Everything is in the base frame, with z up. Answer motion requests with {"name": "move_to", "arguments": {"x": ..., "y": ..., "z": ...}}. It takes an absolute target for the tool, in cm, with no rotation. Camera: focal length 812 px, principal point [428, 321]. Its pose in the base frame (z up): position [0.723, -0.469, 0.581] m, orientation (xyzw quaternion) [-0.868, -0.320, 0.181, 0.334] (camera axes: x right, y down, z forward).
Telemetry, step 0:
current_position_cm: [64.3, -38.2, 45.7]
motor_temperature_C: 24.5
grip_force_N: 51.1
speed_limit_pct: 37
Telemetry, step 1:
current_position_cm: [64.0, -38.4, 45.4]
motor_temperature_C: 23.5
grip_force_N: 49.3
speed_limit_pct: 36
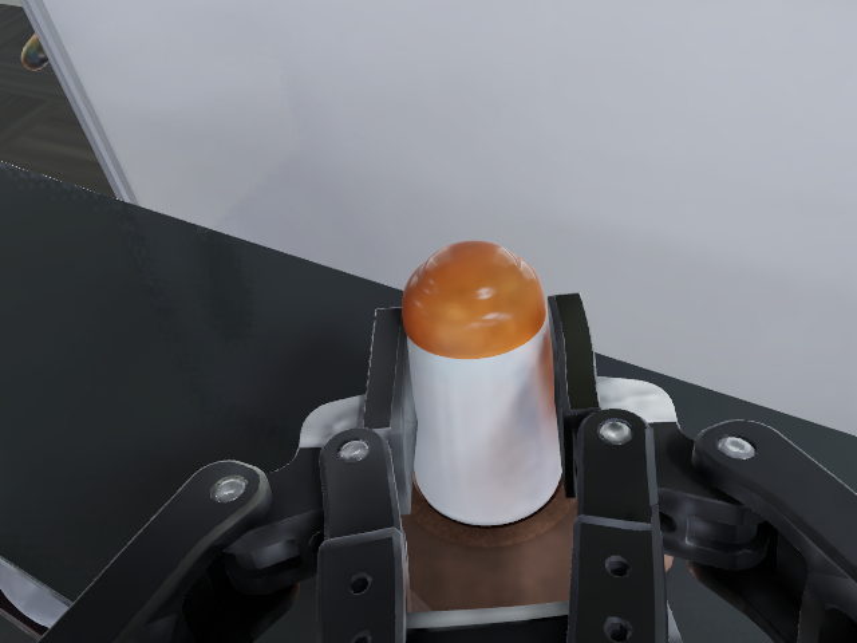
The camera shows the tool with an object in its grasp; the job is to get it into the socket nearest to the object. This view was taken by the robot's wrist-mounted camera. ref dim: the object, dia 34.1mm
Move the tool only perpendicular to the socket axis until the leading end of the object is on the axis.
{"name": "move_to", "arguments": {"x": 63.5, "y": -37.9, "z": 45.4}}

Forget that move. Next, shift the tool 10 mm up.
{"name": "move_to", "arguments": {"x": 64.0, "y": -38.4, "z": 46.4}}

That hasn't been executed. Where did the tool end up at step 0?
[64.3, -38.2, 45.7]
